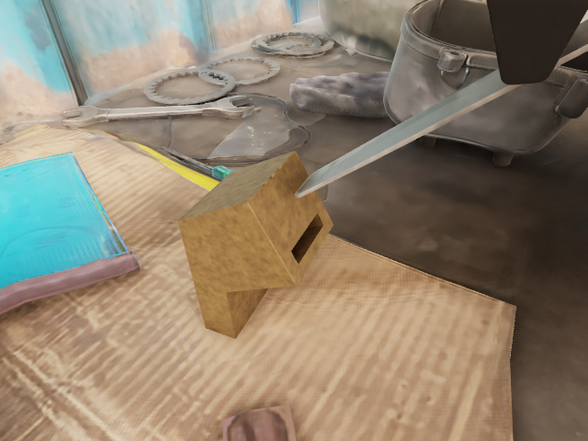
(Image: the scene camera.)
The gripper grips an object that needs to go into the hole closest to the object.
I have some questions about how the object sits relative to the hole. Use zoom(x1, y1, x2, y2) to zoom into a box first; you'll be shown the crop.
zoom(230, 50, 520, 340)
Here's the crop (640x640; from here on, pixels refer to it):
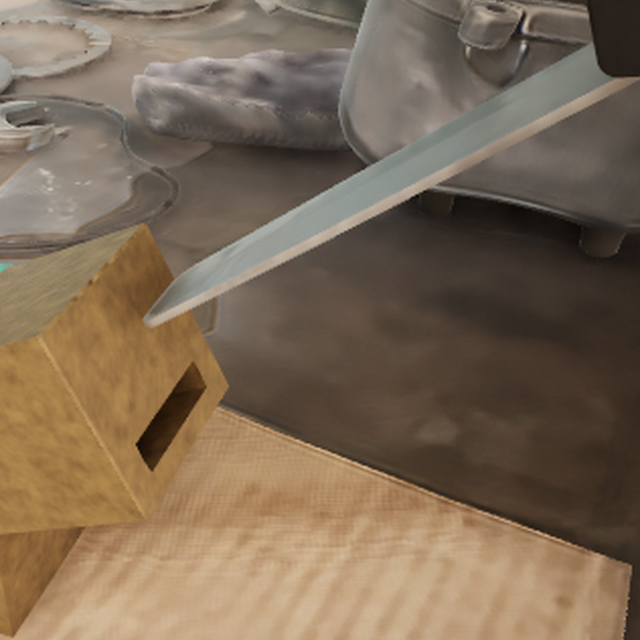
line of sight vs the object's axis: 53 degrees
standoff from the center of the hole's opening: 3 mm

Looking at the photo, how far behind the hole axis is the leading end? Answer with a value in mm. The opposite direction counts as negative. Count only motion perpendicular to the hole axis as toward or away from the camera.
0
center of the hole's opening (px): [173, 413]
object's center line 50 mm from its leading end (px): [372, 188]

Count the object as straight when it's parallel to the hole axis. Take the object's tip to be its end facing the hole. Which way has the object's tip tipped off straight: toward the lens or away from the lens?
Away from the lens, by 5°.

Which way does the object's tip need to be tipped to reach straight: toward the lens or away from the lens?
Toward the lens, by 5°.
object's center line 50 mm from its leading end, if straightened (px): [397, 239]
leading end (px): [159, 302]
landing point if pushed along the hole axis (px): [148, 305]

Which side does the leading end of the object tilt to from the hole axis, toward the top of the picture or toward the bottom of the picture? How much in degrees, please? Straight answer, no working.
down, 10 degrees

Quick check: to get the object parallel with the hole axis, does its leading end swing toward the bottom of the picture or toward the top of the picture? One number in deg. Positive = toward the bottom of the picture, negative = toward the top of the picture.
-10

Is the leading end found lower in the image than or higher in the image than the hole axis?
higher
